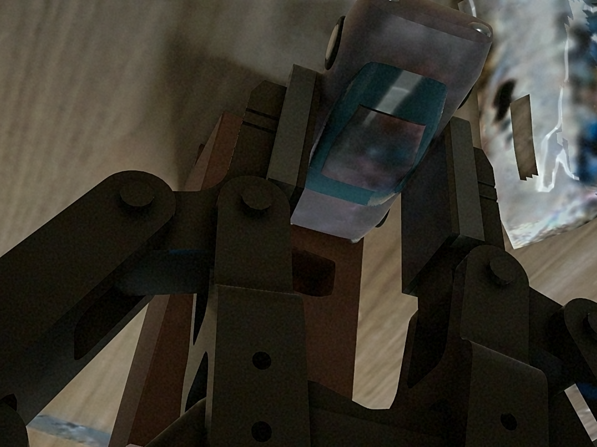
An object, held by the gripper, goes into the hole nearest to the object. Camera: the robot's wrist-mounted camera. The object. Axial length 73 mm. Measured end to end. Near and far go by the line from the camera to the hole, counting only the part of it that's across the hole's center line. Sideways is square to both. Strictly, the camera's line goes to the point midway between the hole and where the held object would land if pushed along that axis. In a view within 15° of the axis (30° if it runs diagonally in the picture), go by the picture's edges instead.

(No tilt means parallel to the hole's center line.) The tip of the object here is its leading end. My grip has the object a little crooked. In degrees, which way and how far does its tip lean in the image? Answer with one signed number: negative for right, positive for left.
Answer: -9°
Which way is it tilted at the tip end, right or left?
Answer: right
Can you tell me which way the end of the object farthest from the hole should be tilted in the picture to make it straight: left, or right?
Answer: Right
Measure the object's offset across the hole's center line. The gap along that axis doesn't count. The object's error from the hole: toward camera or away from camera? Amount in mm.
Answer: Away from camera, 8.6 mm.
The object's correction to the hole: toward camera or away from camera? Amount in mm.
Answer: Toward camera, 8.6 mm.
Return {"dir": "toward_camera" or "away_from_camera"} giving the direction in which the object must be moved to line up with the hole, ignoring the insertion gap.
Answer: {"dir": "toward_camera"}
